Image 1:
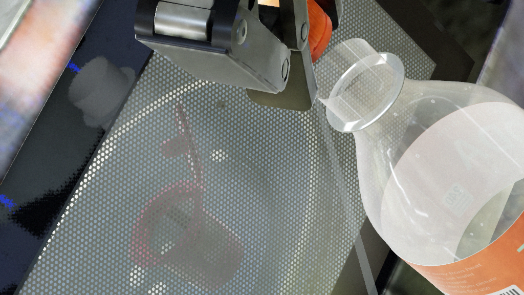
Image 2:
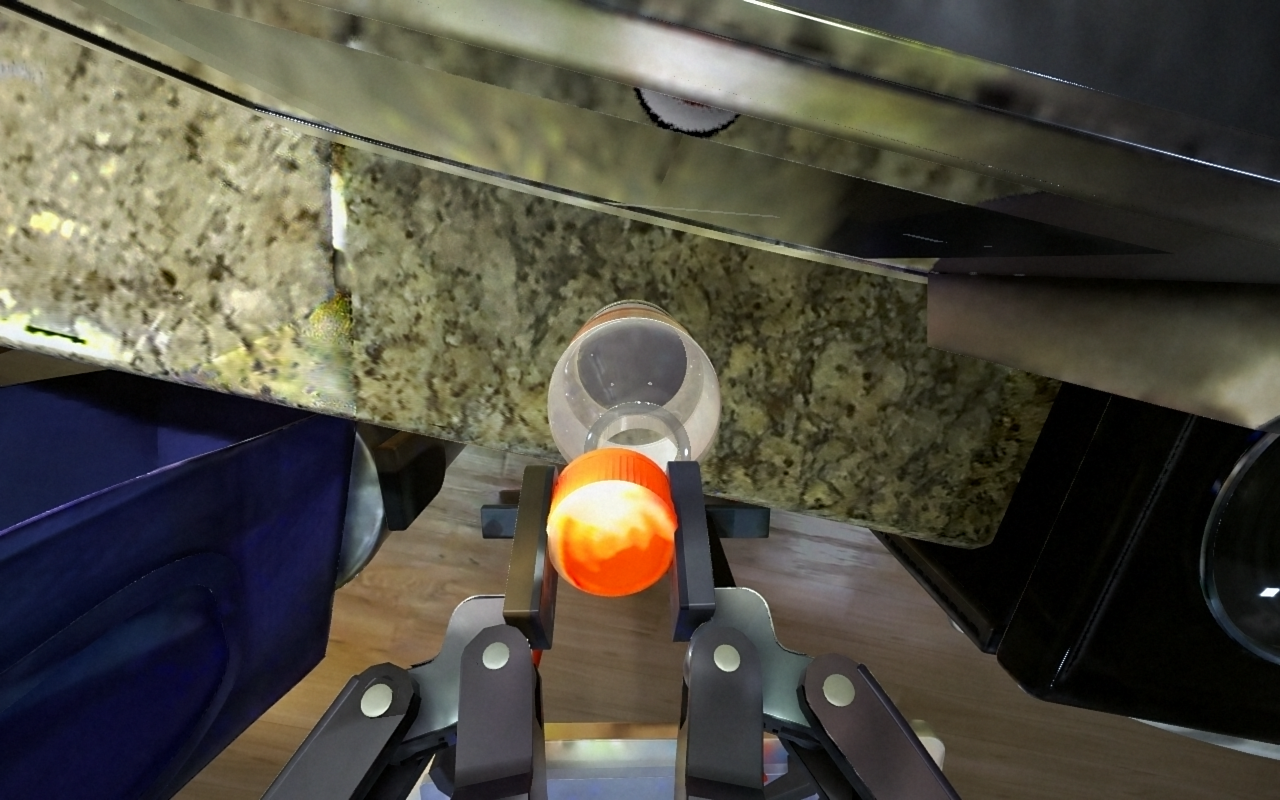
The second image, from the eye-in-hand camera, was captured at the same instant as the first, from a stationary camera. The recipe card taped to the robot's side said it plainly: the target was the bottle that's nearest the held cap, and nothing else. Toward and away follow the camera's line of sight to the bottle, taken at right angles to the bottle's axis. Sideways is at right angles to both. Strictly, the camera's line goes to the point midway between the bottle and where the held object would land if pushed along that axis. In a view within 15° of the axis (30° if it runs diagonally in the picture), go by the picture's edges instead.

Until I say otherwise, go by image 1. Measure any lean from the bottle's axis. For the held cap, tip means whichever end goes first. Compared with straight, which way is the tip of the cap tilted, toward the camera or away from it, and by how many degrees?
Away from the camera, 2°
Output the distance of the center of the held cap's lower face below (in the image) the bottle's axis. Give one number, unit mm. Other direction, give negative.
5.1
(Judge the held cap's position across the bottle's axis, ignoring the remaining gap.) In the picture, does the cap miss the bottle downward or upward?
It misses downward in the picture.
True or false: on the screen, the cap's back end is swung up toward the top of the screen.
True
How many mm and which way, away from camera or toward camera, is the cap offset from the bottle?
4.2 mm toward the camera.
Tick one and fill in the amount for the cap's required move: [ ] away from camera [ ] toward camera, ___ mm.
Away from camera, 4.2 mm
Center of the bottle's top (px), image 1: (363, 90)
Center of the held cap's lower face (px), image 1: (294, 46)
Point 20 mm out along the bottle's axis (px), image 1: (327, 56)
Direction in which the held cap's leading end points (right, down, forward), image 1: [0.59, 0.57, 0.58]
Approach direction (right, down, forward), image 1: [0.64, 0.54, 0.55]
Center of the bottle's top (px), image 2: (637, 454)
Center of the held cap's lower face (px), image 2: (613, 503)
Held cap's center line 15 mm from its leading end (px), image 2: (612, 538)
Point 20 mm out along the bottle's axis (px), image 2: (639, 480)
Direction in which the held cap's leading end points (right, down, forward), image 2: [-0.05, -0.31, 0.95]
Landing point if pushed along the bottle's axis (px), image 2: (615, 454)
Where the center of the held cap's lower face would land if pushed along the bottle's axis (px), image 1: (357, 106)
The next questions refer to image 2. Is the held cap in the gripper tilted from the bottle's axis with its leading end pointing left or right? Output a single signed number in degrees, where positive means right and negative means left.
-1
